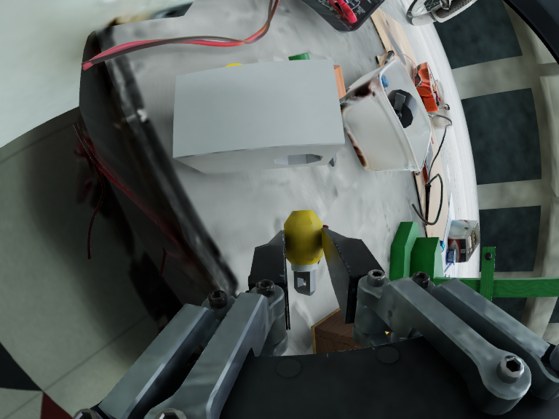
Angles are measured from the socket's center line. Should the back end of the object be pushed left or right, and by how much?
Right, 2°
